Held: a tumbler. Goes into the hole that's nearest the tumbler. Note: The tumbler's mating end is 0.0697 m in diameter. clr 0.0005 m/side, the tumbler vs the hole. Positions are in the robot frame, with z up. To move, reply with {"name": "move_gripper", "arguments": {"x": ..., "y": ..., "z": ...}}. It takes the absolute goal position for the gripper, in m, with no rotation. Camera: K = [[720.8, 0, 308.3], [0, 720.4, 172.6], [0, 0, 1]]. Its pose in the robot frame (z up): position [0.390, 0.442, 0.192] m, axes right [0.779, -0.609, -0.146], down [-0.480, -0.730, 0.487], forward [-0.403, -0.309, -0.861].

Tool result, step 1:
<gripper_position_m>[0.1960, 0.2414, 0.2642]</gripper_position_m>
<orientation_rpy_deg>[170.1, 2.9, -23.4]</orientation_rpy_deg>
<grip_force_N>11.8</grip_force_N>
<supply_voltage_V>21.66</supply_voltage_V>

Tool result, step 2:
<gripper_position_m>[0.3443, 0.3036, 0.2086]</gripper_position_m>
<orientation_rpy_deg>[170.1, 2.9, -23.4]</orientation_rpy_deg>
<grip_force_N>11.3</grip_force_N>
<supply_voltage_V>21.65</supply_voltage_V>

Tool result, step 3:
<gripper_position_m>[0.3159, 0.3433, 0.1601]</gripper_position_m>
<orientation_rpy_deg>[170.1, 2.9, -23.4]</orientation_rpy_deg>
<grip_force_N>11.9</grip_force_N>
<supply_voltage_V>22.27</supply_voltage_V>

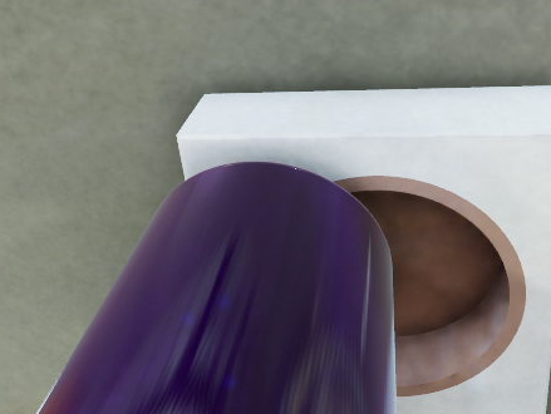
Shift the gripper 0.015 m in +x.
{"name": "move_gripper", "arguments": {"x": 0.3309, "y": 0.3433, "z": 0.1601}}
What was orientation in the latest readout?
[170.1, 2.9, -23.4]
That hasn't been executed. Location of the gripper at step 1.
[0.1960, 0.2414, 0.2642]
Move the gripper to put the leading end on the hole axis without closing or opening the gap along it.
{"name": "move_gripper", "arguments": {"x": 0.3329, "y": 0.3138, "z": 0.1601}}
